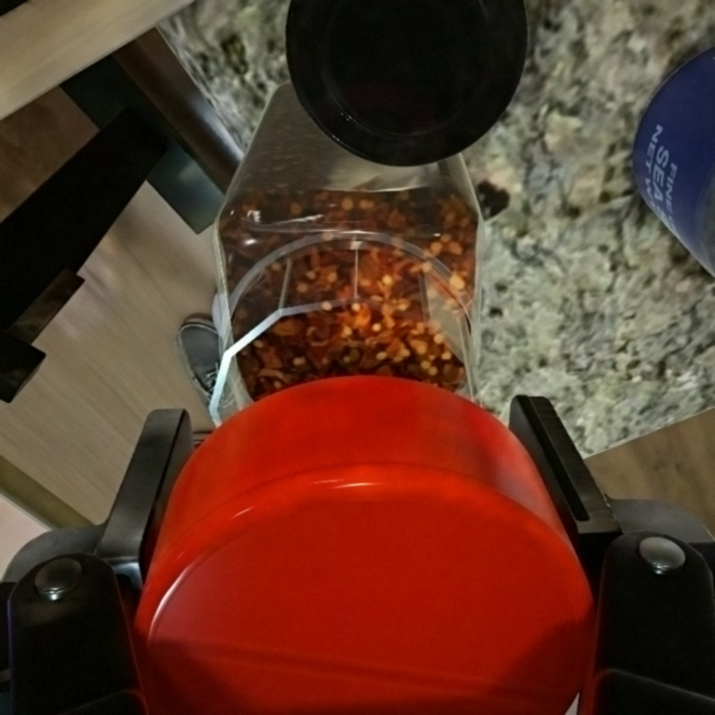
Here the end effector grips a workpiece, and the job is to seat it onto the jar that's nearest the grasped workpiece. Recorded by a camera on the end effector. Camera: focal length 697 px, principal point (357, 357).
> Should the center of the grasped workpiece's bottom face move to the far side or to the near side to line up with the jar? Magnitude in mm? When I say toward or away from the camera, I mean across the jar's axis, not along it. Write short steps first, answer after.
Leading end at (358, 544), jar at (347, 416)
Gap along the axis ≈ 30.0 mm
Pushed straight on, it lands at (359, 415)
Its miss has a component of 1.1 px to the near side
Scale that way ≈ 4.26 px/mm
Offset = 1.1 / 4.26 = 0.3 mm
=> Far side, 0.3 mm
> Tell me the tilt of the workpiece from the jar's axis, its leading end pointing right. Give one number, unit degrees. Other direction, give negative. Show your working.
Leading end at (358, 544)
20 mm back along its center line: (366, 656)
If it were straight, that would be at (356, 671)
The difference has a component of 9.1 px right
At about 8.15 px/mm, that's 9.1 / 8.15 = 1.1 mm
Its tail end leans asin(1.1 / 20) = 3° that way, so its leading end points left
=> -3
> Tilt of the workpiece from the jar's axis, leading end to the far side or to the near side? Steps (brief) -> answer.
Leading end at (358, 544)
20 mm back along its center line: (366, 656)
If it were straight, that would be at (356, 671)
The difference has a component of 13.6 px to the near side
At about 4.72 px/mm, that's 13.6 / 4.72 = 2.9 mm
Its tail end leans asin(2.9 / 20) = 8° that way, so its leading end points to the far side
=> Far side
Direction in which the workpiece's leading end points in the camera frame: [-0.05, -0.44, 0.90]
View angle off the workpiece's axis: 41°
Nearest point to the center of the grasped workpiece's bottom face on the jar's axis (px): (342, 545)
